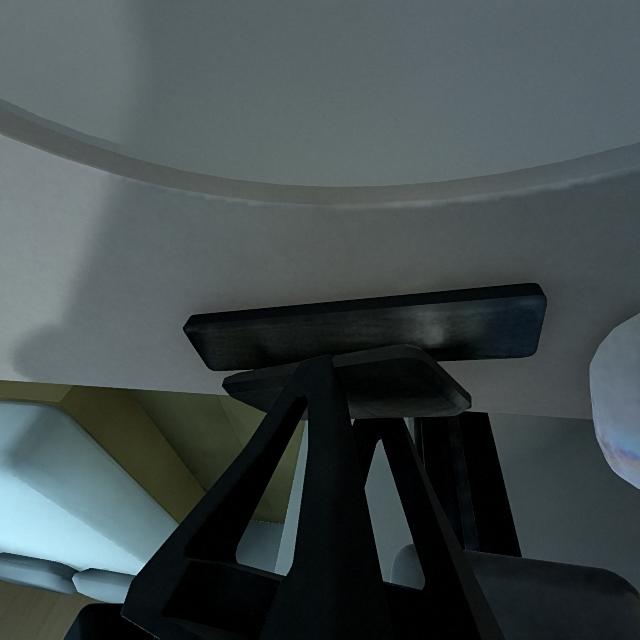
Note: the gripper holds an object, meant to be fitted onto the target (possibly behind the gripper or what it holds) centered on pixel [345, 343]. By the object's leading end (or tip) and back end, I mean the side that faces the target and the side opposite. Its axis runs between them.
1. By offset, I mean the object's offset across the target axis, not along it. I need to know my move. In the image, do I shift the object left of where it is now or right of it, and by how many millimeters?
Right of it, 2.5 mm
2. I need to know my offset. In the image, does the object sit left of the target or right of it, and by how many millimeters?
Left of it, 2.5 mm
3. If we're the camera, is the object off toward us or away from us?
away from us
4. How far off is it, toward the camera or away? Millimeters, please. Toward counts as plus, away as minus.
-7.1 mm
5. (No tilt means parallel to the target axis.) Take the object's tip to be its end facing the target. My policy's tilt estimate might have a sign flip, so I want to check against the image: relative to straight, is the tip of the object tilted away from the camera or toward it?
The tip is tilted toward the camera.
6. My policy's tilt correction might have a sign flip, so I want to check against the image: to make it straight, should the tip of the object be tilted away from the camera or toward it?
The tip should be tilted away from the camera.
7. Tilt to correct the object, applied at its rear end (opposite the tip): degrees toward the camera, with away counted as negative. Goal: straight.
17°
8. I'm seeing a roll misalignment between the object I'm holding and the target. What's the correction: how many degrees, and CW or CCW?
23° CW
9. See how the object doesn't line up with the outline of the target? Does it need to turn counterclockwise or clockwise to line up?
clockwise
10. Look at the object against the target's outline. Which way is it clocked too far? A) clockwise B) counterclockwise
B
